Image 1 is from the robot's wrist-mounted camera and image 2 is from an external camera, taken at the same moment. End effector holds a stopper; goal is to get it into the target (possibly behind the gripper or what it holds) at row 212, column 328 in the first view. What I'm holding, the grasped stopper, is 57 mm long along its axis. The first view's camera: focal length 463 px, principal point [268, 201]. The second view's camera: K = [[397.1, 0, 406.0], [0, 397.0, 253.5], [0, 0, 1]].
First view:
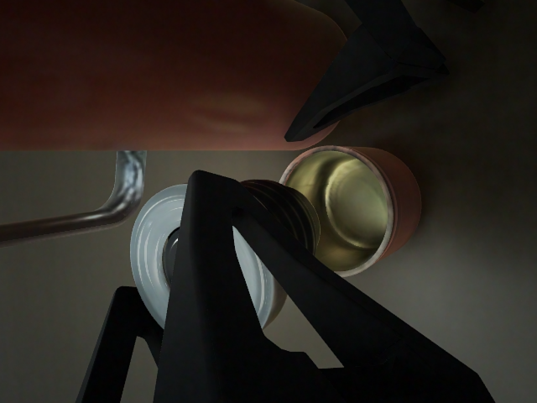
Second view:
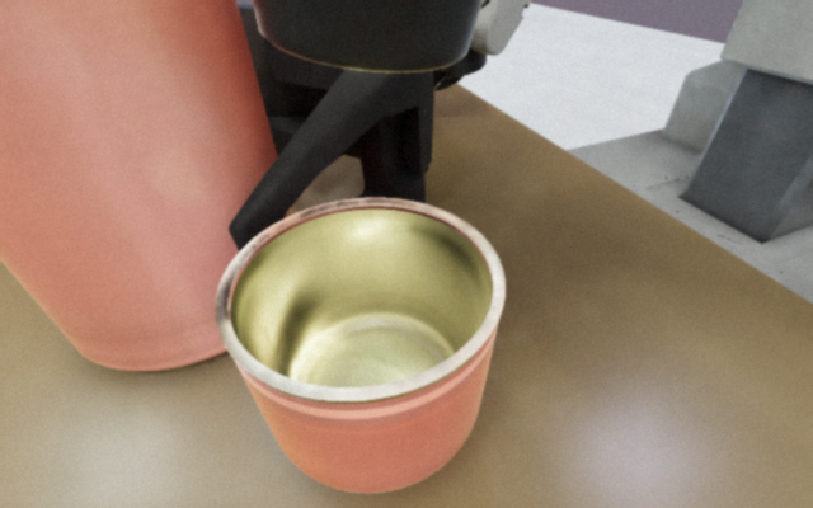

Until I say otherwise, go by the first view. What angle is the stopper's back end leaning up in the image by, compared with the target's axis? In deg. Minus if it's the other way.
-7

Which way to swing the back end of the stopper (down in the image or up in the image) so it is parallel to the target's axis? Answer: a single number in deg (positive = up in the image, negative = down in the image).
7

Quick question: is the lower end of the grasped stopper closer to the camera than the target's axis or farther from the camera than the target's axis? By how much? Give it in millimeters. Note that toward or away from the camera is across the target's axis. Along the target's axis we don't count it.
5 mm closer

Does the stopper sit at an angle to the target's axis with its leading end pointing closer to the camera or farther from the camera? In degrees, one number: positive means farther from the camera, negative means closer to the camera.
4

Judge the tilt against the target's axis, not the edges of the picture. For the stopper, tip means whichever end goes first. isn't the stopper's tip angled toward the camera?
no

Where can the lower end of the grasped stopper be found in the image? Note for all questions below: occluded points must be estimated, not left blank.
[283, 225]

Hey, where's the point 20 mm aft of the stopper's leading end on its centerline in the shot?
[257, 238]

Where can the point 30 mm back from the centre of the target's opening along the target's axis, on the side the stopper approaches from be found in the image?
[295, 220]

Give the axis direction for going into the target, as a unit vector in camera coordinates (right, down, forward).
[0.58, -0.10, 0.81]

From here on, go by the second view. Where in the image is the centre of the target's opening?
[363, 270]

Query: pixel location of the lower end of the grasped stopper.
[366, 38]

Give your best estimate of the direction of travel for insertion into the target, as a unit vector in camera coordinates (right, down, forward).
[0.02, 0.77, 0.64]

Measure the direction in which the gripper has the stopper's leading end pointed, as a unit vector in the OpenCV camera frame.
[-0.12, 0.74, 0.67]

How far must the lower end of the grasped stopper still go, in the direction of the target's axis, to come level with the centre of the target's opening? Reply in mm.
47 mm

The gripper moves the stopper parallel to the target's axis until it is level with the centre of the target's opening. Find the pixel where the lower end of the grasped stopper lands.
[383, 262]

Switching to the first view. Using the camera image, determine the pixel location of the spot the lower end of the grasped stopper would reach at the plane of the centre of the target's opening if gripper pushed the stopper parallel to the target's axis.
[338, 211]

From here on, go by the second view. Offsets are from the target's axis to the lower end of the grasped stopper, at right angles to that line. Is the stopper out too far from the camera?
Yes

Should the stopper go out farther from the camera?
No
